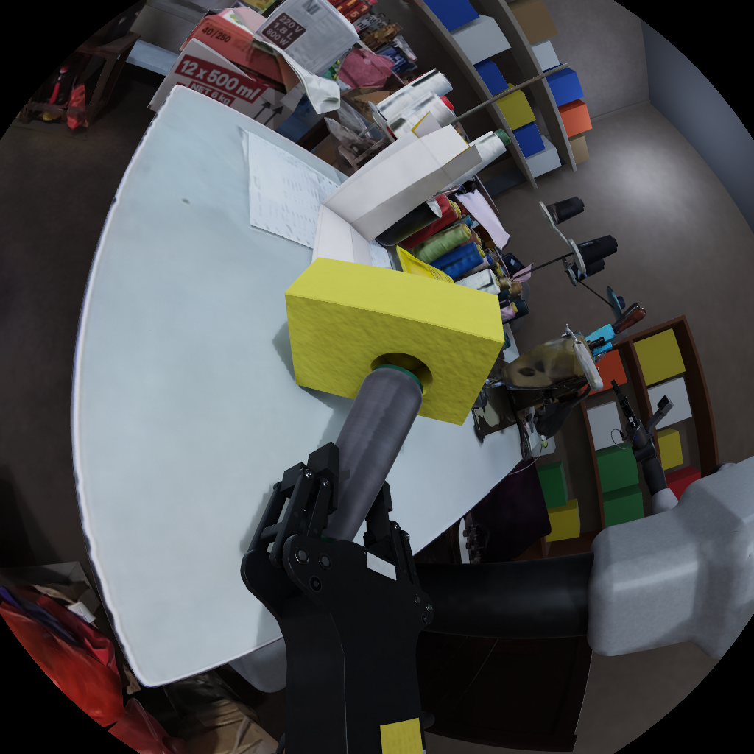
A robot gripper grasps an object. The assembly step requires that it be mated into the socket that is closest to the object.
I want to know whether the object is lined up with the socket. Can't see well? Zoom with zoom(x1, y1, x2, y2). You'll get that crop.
zoom(210, 270, 520, 580)
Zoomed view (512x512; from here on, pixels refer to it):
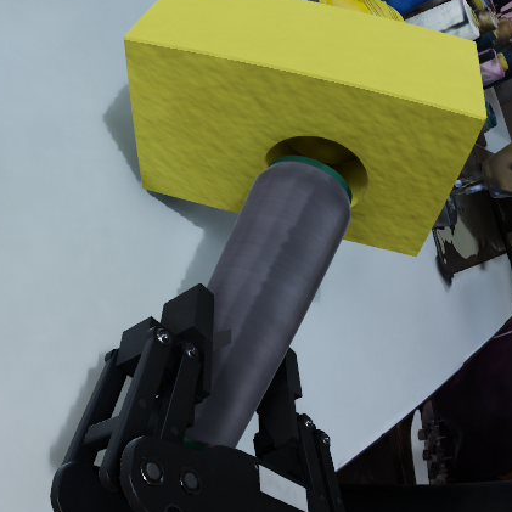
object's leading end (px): (308, 187)
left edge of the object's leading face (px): (267, 170)
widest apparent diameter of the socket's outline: 107 px
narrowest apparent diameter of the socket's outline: 74 px
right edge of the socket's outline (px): (366, 190)
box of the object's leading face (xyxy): [267, 155, 352, 215]
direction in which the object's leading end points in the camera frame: [0.38, -0.73, 0.56]
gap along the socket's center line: 6.1 mm
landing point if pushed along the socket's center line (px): (311, 175)
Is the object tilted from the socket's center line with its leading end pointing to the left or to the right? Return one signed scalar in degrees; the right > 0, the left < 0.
8
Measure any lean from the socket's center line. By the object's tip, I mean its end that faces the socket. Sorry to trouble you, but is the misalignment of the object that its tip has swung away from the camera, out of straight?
No
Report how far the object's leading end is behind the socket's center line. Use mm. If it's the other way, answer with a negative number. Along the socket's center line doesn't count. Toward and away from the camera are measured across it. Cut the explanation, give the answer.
-0.2
